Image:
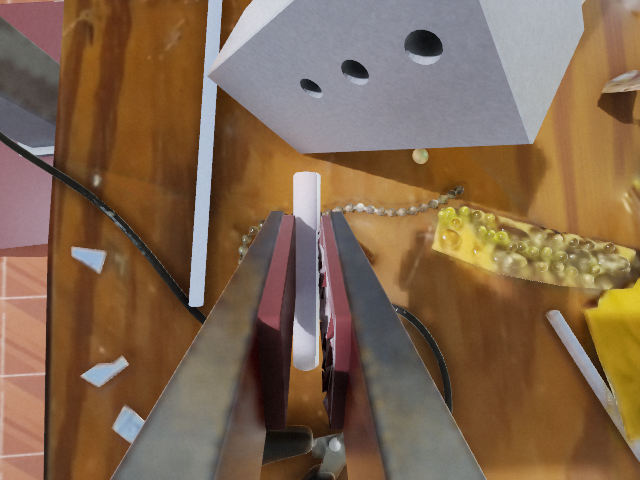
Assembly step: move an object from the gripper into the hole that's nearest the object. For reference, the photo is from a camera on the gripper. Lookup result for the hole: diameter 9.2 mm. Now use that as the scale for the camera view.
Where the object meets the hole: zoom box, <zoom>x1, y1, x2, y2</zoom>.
<zoom>120, 0, 450, 330</zoom>
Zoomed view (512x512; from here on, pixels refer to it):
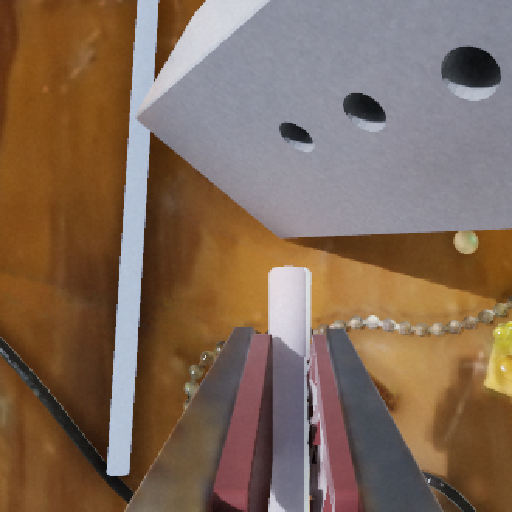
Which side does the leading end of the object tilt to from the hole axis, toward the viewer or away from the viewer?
Toward
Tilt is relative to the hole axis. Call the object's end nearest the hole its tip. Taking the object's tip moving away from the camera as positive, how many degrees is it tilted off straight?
-5°
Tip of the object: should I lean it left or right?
Right.
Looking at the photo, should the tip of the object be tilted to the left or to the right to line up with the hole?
To the right.
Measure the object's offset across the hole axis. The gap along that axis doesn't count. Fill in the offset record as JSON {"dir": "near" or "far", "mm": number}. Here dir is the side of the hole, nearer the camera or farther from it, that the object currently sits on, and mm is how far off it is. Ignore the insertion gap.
{"dir": "near", "mm": 4.4}
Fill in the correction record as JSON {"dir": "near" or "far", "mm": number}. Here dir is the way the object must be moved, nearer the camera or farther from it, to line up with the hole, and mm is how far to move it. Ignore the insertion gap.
{"dir": "far", "mm": 4.4}
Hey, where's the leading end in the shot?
(290, 269)
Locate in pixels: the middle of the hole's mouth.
(364, 113)
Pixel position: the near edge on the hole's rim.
(372, 97)
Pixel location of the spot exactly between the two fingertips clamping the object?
(289, 389)
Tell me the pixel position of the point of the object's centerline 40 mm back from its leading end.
(289, 493)
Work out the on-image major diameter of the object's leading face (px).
42 px
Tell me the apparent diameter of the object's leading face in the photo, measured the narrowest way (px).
7 px
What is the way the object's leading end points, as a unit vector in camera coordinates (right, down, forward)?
[0.01, -1.00, -0.06]
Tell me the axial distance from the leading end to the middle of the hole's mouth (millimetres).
35.1 mm
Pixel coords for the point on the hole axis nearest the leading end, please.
(280, 271)
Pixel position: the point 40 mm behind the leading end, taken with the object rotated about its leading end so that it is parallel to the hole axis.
(180, 477)
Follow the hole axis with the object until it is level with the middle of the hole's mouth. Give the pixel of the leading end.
(378, 103)
